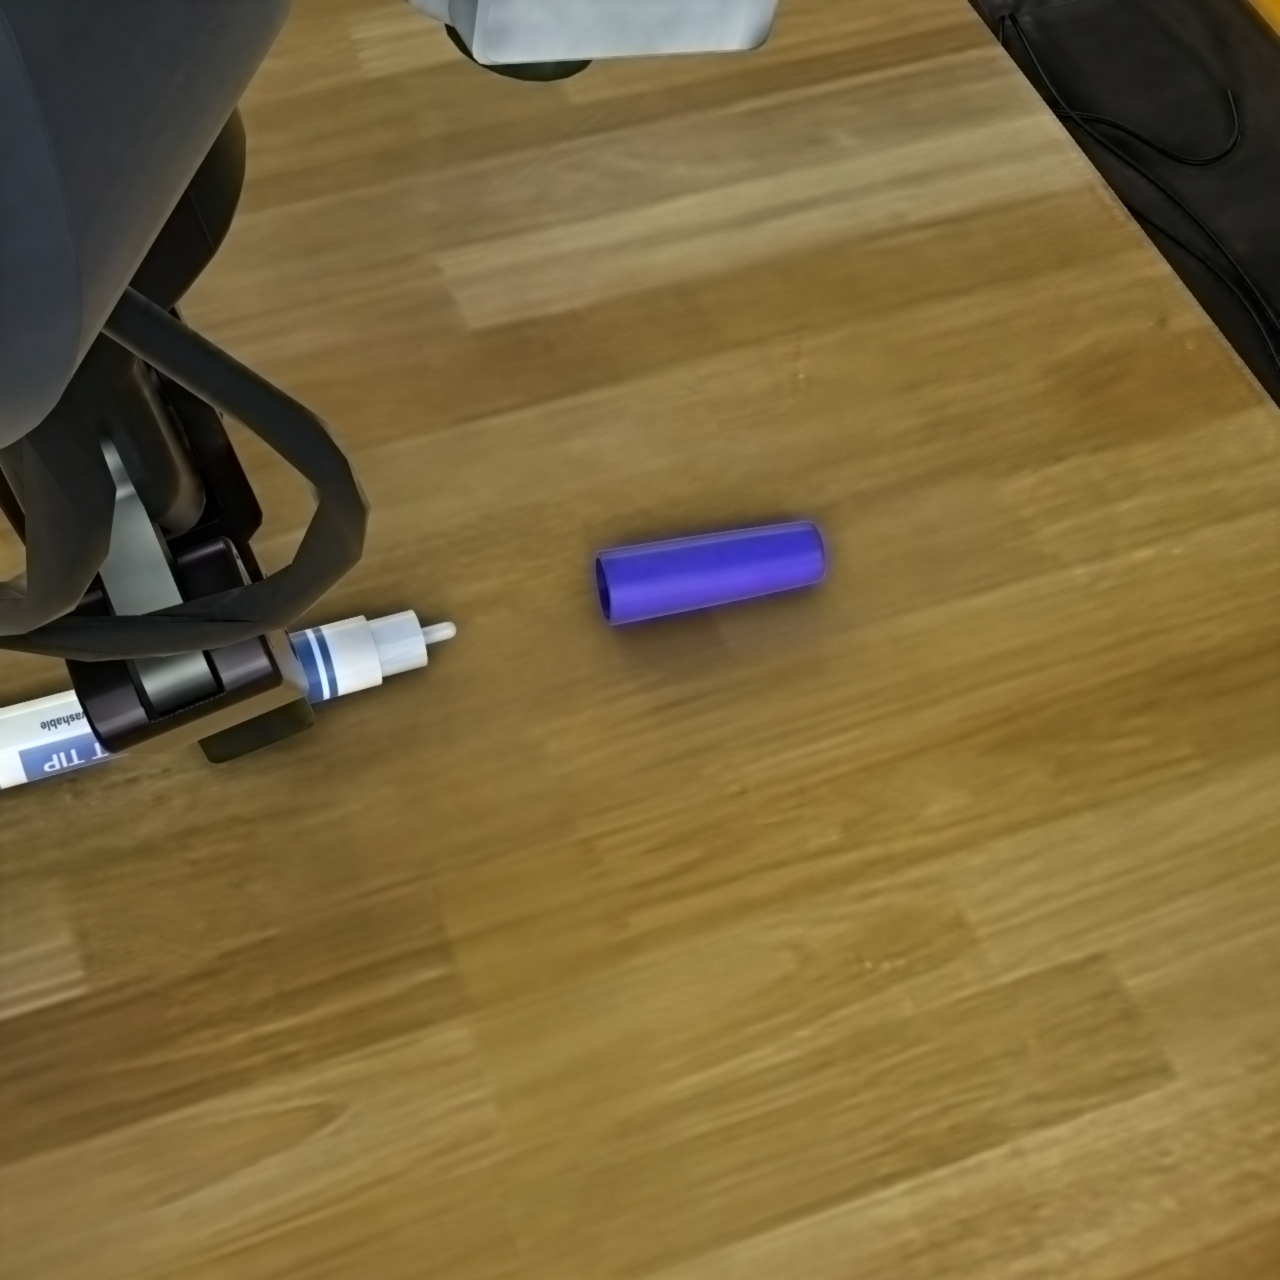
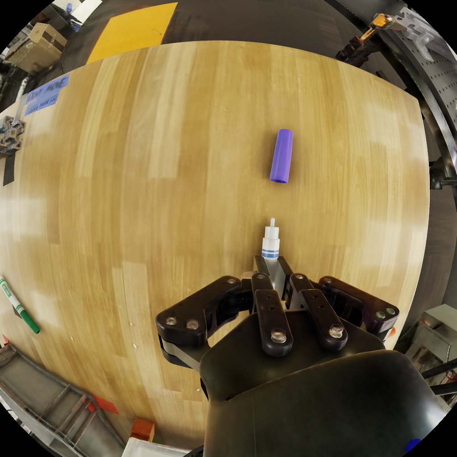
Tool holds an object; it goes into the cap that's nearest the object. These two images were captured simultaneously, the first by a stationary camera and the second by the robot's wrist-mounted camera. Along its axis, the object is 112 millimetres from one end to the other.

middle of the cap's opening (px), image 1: (603, 588)
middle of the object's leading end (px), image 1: (456, 627)
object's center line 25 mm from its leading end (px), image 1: (333, 660)
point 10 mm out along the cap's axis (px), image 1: (554, 597)
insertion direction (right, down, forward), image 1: [0.97, -0.18, 0.16]
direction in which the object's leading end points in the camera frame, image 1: [0.93, -0.26, 0.26]
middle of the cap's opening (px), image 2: (278, 181)
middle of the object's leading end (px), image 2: (272, 217)
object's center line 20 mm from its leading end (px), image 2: (271, 241)
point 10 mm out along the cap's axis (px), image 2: (276, 193)
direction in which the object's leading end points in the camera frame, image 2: [0.05, -1.00, -0.08]
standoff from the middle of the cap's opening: 30.2 mm
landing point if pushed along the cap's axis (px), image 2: (279, 181)
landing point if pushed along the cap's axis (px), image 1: (604, 601)
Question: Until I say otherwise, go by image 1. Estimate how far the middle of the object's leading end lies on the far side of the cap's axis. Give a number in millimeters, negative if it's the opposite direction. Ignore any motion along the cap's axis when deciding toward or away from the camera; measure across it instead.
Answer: 1.4
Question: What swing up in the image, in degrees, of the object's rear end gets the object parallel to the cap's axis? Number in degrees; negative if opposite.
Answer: 5
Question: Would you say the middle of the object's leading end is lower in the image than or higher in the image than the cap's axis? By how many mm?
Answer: 2.6 mm lower
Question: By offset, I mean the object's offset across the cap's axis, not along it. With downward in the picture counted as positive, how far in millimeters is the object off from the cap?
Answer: +2.6 mm
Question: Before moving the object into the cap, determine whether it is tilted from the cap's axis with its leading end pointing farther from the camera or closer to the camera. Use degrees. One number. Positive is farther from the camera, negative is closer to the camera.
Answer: 6
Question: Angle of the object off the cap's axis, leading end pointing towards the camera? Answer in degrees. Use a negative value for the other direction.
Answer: -6
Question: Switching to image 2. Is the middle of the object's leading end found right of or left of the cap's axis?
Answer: right
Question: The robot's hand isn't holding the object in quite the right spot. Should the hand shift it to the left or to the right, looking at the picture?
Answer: It should shift it to the left.
